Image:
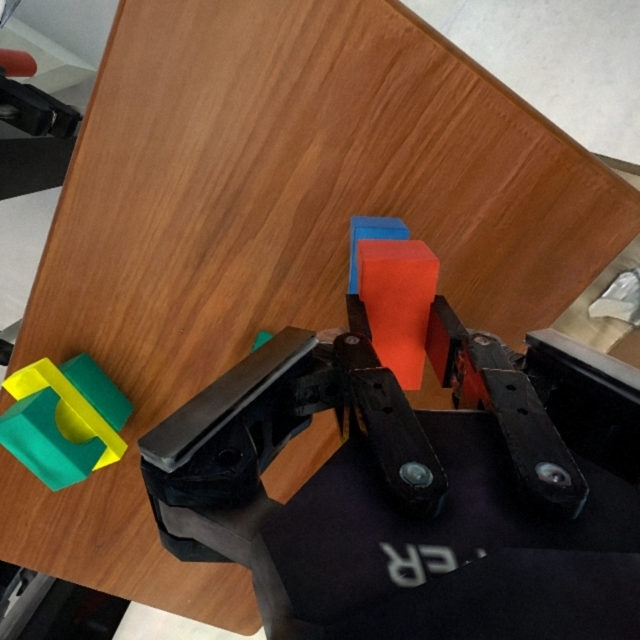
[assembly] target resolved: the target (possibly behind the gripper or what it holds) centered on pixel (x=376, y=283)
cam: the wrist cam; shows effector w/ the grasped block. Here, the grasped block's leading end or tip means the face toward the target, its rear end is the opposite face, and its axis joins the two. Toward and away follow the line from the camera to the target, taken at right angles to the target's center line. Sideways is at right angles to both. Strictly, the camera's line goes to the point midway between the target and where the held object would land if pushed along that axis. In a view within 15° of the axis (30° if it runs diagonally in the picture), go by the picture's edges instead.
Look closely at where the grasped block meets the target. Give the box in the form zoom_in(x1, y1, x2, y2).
zoom_in(290, 150, 530, 390)
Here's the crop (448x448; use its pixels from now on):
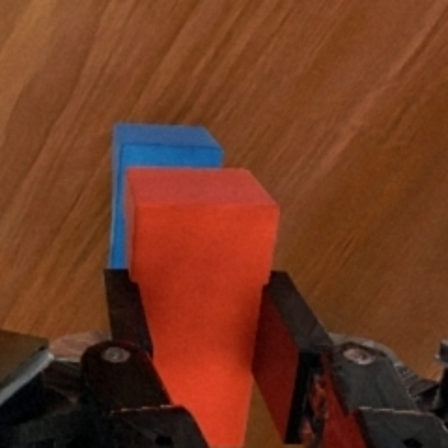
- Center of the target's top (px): (162, 248)
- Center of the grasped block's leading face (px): (175, 282)
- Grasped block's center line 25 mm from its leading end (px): (190, 327)
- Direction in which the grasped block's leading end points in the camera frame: [0.01, -0.44, 0.90]
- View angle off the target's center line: 22 degrees
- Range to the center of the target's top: 22.1 cm
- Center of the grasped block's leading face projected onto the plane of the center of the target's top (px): (160, 240)
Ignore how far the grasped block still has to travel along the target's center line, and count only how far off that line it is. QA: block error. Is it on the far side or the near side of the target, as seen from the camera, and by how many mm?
Near side, 2.6 mm
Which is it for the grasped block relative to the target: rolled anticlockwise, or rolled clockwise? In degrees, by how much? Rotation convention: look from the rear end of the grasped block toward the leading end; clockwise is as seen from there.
Anticlockwise, 1 degree
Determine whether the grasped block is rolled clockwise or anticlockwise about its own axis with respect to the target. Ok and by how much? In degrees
Anticlockwise, 1 degree
